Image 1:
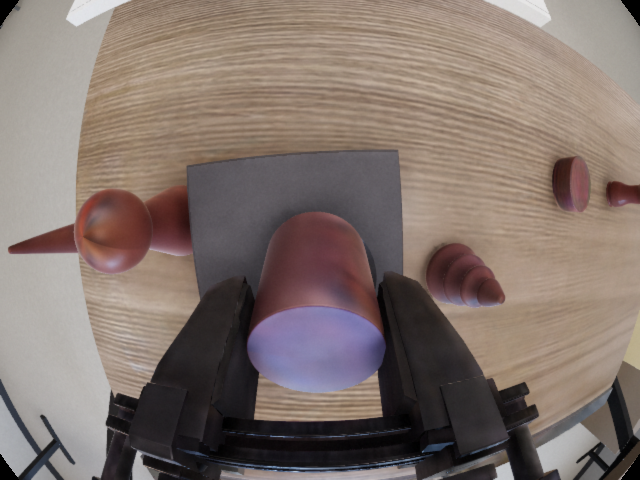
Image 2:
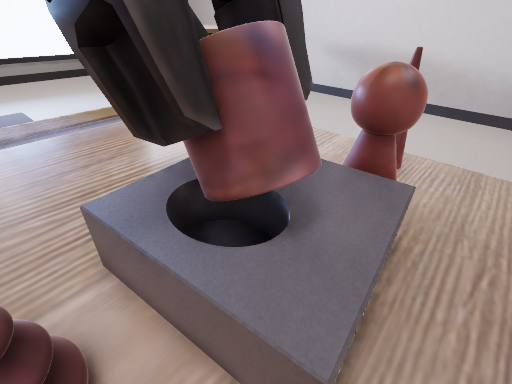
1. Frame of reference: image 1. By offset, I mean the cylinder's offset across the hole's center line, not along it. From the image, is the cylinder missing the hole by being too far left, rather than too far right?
Yes
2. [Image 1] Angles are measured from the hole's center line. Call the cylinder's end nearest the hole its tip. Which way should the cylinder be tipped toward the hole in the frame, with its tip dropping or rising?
dropping
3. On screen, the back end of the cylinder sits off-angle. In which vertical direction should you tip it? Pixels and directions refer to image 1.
Up
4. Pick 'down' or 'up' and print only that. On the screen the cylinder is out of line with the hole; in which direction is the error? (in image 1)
up
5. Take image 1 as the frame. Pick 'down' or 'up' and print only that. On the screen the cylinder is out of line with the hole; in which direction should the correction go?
down
